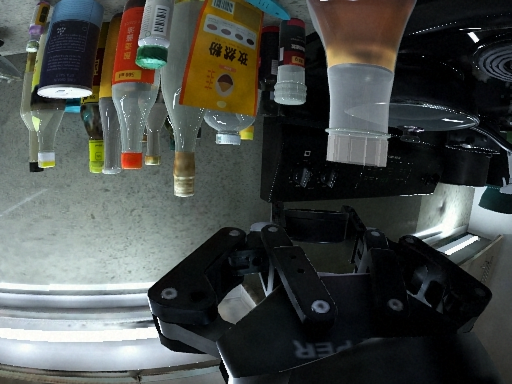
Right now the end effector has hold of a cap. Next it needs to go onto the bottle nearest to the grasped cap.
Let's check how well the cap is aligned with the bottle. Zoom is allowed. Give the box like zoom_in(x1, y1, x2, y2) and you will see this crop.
zoom_in(200, 80, 430, 310)
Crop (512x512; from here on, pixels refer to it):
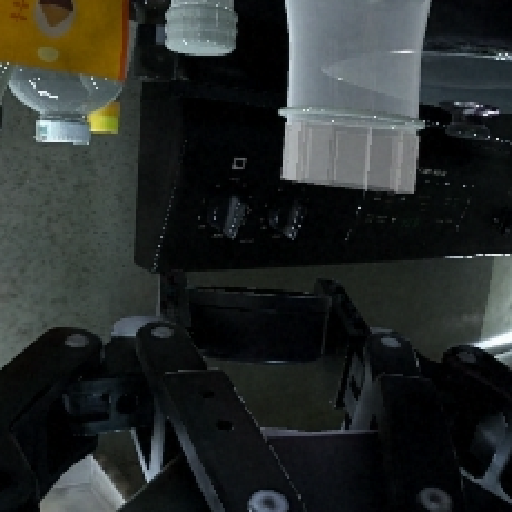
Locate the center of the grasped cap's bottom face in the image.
(256, 290)
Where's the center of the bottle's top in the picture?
(347, 184)
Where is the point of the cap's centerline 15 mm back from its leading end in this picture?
(252, 344)
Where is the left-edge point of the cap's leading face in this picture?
(183, 285)
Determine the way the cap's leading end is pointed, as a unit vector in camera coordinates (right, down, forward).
[0.06, -1.00, 0.01]
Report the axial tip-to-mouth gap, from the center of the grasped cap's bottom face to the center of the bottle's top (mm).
31.3 mm
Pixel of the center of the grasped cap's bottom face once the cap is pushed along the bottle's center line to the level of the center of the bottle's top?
(267, 176)
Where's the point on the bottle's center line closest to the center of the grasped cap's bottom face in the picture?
(334, 301)
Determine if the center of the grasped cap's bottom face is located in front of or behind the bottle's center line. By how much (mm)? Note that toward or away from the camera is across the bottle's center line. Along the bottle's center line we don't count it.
Hard to tell from this view: somewhere between 17.0 mm in front and 13.0 mm behind. I'd look again from closer, or from another side.
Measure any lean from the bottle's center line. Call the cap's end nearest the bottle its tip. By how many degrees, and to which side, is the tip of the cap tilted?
3° to the left
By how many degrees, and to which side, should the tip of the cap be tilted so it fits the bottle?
3° to the right
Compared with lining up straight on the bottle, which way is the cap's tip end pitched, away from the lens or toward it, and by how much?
Away from the lens, 11°
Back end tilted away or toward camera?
toward
